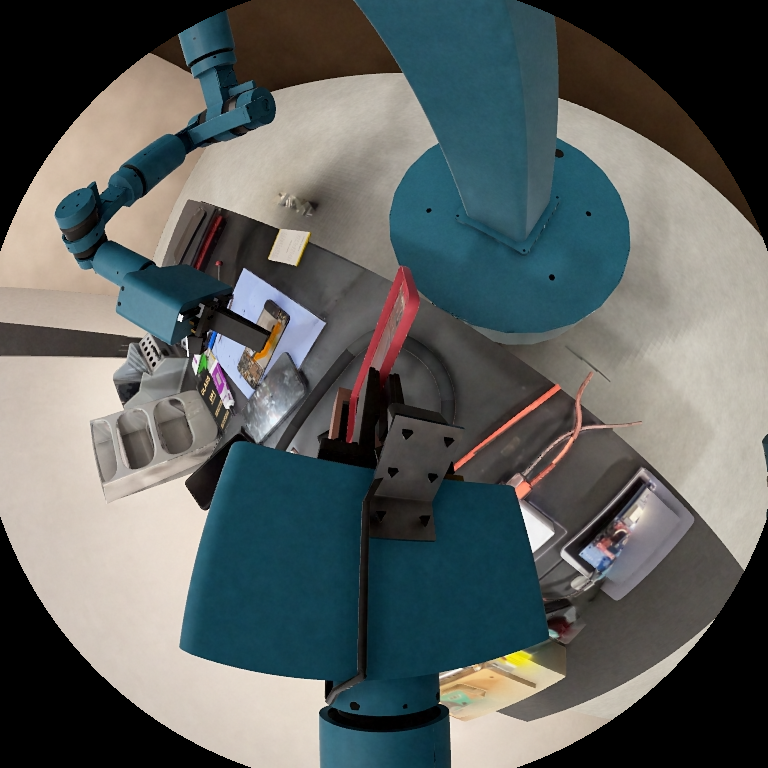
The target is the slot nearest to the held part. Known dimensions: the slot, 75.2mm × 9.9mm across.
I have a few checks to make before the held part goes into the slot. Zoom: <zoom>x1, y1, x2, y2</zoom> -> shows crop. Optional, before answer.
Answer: <zoom>240, 250, 510, 520</zoom>
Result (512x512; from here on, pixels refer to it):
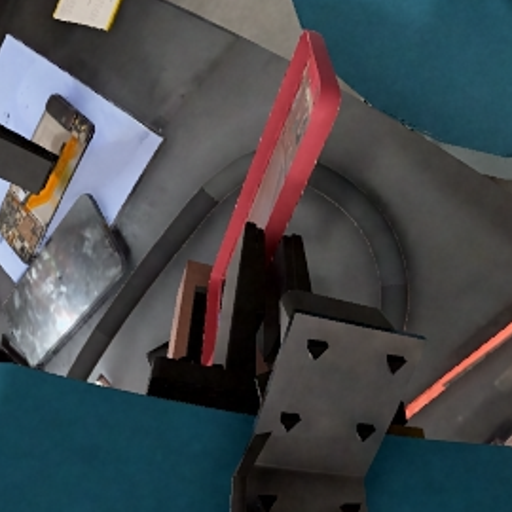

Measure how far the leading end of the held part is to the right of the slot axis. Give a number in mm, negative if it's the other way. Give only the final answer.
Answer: 4

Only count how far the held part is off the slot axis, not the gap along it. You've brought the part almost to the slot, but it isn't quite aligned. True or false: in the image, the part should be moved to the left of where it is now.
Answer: True

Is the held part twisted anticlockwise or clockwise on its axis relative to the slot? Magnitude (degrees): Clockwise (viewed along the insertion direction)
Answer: Anticlockwise, 1°

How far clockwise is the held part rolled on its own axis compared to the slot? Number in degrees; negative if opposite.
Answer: -1

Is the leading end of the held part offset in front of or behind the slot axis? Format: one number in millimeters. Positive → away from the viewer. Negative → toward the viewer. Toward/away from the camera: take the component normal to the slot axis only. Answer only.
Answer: 4
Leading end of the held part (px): (211, 329)
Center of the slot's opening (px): (197, 344)
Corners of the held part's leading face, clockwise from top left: (208, 285), (220, 287), (214, 381), (199, 378)
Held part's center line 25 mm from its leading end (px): (223, 297)
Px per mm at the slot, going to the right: 1.9
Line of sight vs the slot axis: 39°
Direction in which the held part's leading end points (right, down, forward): [-0.33, 0.72, 0.61]
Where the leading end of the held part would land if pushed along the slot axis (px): (206, 341)
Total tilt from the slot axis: 1°
